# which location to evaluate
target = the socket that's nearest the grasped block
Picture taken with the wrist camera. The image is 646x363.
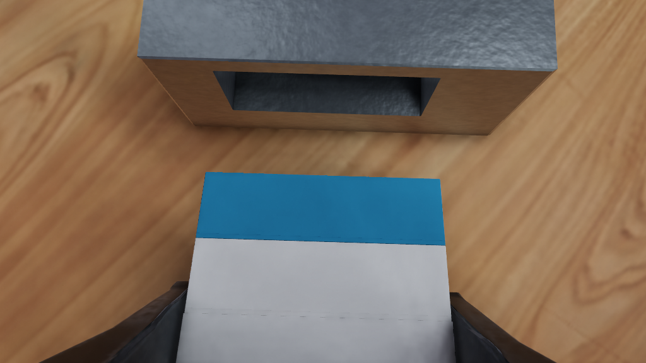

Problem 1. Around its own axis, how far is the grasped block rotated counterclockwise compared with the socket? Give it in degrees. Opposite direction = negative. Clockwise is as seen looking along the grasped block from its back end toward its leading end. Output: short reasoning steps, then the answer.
Across its leading end, its midline runs from [215, 197] to [429, 203]
Matched to the socket, that would run from [215, 197] to [429, 203]
So it's rolled about 0°
Answer: 0
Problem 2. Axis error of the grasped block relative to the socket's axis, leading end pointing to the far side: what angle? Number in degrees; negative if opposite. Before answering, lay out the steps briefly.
If it were straight, the grasped block would be seen about 80° from end-on
It's seen about 65° from end-on
Its back end leans 80 - 65 = 15° to the near side, so its leading end points to the far side
Answer: 15
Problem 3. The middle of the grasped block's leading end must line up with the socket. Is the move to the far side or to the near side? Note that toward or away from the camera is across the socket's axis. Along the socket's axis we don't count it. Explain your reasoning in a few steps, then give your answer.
Leading end at [322, 200], socket at [326, 95]
Gap along the axis ≈ 34.6 mm
Pushed straight in, it lands at [326, 90]
Its miss has a component of 4.9 px to the near side
Scale that way ≈ 1.17 px/mm
Offset = 4.9 / 1.17 = 4.2 mm
Answer: far side
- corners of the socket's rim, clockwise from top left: [212, 70], [440, 77], [420, 116], [233, 110]
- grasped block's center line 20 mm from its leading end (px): [320, 265]
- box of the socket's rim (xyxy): [212, 70, 440, 116]
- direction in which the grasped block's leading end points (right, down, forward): [0.03, -0.89, 0.46]
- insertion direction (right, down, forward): [0.04, -0.98, 0.20]
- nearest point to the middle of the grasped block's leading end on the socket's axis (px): [322, 203]
